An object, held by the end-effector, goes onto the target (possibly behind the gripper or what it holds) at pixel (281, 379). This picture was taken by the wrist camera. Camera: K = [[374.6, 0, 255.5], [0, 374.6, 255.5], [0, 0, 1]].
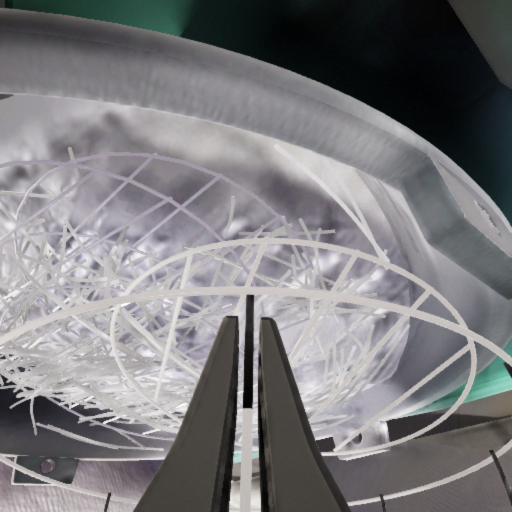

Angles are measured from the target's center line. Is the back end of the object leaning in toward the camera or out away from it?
away
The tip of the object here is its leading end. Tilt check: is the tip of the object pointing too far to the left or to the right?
left
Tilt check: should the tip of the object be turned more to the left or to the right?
right
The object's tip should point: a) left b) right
b
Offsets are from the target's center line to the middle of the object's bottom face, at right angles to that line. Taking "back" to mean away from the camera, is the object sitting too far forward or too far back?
too far back
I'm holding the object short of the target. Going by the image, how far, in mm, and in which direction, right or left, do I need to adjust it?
14.7 mm, right
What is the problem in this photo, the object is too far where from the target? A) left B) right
A
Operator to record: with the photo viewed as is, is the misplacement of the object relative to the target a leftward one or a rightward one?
Leftward
